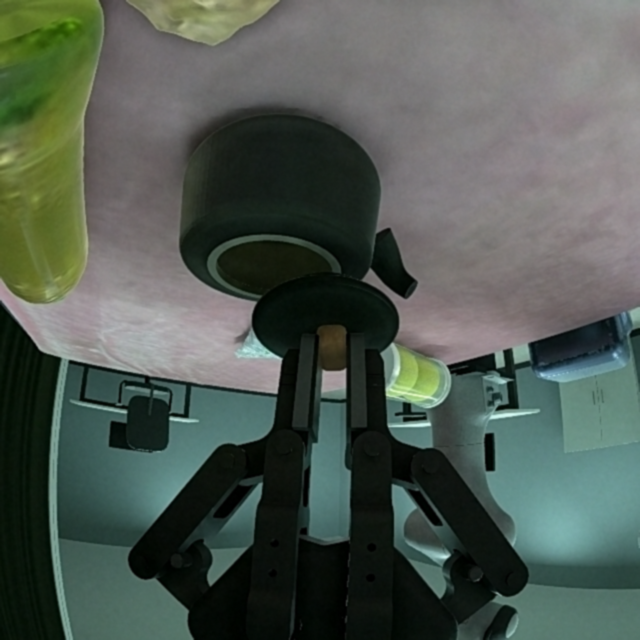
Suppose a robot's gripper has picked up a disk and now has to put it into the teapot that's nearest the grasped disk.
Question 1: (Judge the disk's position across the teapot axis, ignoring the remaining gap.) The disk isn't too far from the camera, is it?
Yes, it is.
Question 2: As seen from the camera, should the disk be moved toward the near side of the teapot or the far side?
near
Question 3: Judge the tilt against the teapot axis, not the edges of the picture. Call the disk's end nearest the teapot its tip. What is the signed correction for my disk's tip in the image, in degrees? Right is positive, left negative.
-2°
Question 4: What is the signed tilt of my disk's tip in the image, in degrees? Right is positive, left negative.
2°
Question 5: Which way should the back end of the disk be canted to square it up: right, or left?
It should be canted right.
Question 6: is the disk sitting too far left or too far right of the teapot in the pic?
too far right
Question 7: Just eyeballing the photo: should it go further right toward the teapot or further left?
It should go further left.
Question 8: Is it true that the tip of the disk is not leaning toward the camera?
Yes
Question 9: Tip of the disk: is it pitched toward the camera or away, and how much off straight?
Away, 17°
